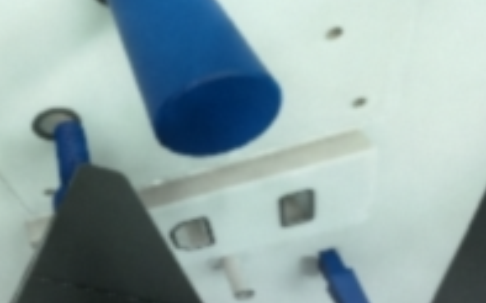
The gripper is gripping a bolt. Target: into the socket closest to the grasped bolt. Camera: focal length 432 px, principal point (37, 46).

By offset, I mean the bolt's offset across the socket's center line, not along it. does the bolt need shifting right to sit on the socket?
no
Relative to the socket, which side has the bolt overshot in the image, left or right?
Right
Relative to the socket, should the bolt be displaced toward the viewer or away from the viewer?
Toward the viewer
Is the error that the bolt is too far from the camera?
Yes
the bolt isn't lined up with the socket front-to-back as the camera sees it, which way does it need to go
forward, toward the camera
